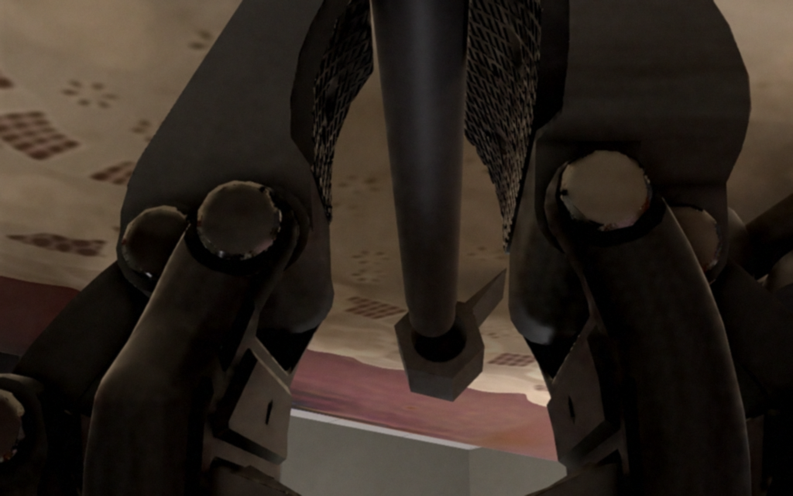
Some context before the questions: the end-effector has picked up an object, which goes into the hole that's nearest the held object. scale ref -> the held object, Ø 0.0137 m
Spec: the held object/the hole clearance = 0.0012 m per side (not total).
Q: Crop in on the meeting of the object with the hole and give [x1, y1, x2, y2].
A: [360, 250, 510, 400]
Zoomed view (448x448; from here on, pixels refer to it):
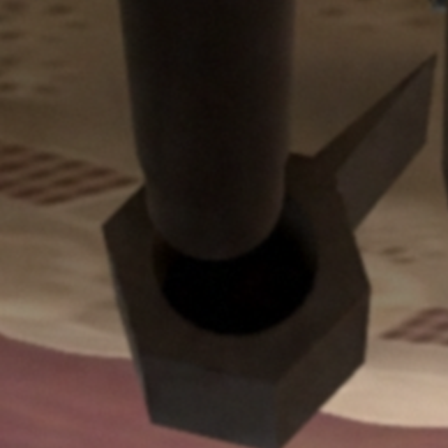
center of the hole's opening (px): (235, 254)
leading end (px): (214, 196)
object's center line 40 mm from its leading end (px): (208, 40)
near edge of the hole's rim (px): (241, 335)
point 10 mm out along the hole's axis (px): (233, 220)
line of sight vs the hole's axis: 18°
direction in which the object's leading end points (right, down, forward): [0.05, 0.38, 0.92]
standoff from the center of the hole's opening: 9.7 mm
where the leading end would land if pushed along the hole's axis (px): (217, 229)
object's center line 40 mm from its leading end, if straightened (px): (201, 33)
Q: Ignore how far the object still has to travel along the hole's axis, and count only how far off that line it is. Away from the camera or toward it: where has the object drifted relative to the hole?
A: Away from it
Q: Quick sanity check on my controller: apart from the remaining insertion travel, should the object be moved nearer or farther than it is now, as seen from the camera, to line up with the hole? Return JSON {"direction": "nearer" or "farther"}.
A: {"direction": "nearer"}
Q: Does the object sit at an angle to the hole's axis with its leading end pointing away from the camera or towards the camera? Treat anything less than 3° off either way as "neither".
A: neither
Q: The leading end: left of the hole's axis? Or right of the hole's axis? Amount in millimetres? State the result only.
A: left, 1.6 mm
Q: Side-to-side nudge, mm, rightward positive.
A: 1.6 mm
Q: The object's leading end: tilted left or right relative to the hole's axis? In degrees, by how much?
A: left, 1°
